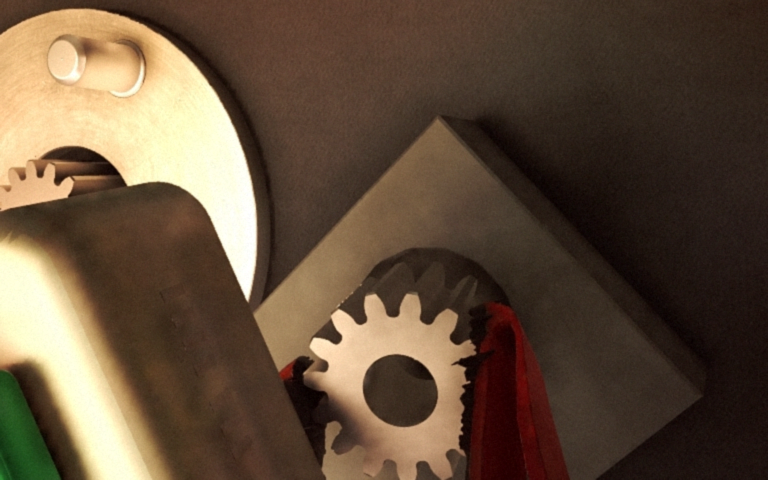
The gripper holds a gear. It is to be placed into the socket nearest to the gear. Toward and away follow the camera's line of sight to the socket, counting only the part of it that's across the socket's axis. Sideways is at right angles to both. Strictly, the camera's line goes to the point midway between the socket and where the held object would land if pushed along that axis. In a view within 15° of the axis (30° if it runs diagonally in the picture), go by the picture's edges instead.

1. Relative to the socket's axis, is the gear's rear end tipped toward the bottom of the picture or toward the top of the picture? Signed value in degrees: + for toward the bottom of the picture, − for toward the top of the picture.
10
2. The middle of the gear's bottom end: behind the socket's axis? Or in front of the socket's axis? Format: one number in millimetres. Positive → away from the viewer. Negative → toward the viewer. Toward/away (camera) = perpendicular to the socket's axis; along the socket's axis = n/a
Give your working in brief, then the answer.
Leading end at [425, 348], socket at [429, 336]
Gap along the axis ≈ 8.2 mm
Pushed straight in, it lands at [437, 341]
Its miss has a component of 3.9 px toward the viewer
Scale that way ≈ 3.81 px/mm
Offset = 3.9 / 3.81 = 1.0 mm
Final answer: -1.0
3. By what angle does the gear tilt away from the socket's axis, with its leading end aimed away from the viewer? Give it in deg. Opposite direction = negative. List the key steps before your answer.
Leading end at [425, 348]
20 mm back along its center line: [405, 381]
If it were straight, that would be at [393, 368]
The difference has a component of 3.5 px toward the viewer
At about 4.29 px/mm, that's 3.5 / 4.29 = 0.8 mm
Its rear end leans asin(0.8 / 20) = 2° that way, so its leading end points away from the viewer
Final answer: 2
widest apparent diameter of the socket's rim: 181 px
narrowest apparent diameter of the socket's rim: 165 px
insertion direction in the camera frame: [0.39, -0.08, 0.92]
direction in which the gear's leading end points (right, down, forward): [0.26, -0.21, 0.94]
